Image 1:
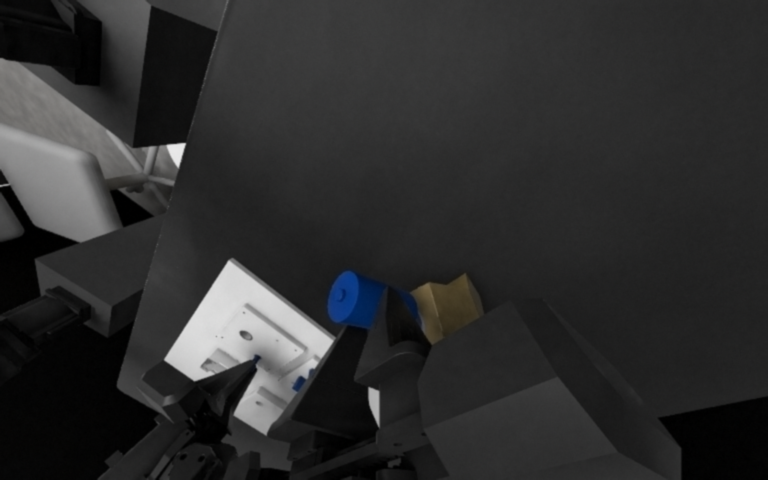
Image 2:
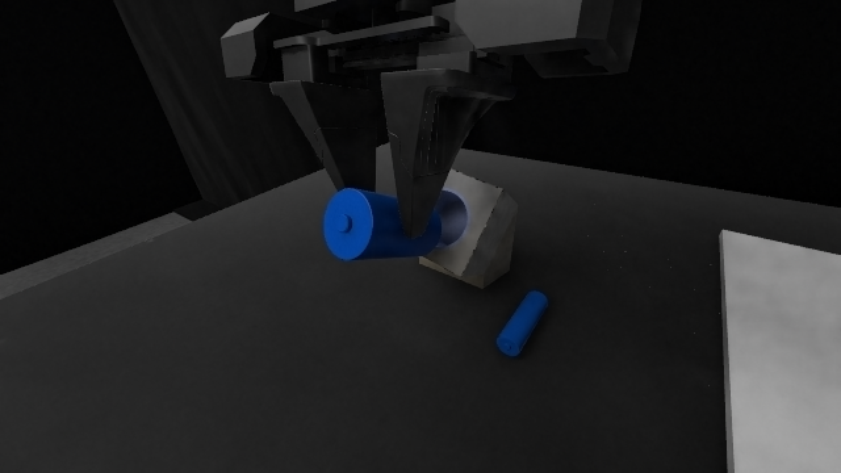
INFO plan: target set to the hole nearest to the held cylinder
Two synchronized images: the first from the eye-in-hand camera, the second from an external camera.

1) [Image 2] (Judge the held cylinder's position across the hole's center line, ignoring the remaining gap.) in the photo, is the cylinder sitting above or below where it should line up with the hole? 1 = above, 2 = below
2
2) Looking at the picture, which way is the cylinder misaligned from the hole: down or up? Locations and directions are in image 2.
Down
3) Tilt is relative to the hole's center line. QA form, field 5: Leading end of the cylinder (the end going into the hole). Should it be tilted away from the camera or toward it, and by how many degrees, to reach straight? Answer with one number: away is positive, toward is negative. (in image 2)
8°
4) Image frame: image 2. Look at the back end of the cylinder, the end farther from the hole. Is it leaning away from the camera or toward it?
Away
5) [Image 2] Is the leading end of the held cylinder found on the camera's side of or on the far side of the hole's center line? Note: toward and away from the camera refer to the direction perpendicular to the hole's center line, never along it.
Far side
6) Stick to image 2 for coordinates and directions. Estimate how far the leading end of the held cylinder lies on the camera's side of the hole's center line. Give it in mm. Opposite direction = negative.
-8
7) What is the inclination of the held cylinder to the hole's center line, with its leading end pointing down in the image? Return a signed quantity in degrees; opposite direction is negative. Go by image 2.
-5
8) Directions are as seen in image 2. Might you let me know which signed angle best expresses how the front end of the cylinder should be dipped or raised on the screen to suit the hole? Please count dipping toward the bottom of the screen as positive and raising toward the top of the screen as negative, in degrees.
+5°
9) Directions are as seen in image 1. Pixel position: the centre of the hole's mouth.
x=406, y=328
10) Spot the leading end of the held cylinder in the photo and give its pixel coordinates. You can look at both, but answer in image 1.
x=401, y=312
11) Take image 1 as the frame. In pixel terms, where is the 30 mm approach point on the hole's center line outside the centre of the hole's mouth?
x=377, y=328
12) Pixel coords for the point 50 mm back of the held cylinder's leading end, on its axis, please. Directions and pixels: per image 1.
x=352, y=298
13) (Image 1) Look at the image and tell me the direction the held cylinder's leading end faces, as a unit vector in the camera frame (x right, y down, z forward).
[0.71, 0.38, 0.60]
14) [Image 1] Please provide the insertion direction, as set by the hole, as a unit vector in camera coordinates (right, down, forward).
[0.78, 0.22, 0.59]
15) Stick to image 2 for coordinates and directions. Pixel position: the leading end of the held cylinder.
x=418, y=229
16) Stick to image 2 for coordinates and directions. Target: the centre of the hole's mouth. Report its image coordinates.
x=440, y=218
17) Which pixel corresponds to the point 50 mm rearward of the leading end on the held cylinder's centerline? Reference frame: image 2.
x=359, y=225
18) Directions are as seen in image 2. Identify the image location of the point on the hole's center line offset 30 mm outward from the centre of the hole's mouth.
x=419, y=212
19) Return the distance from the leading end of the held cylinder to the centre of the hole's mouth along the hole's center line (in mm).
8 mm
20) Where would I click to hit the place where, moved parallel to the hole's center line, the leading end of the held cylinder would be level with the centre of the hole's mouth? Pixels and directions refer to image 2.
x=424, y=230
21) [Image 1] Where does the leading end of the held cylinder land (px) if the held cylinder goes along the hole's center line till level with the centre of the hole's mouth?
x=409, y=312
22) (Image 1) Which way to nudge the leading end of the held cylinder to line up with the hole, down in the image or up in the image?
Down
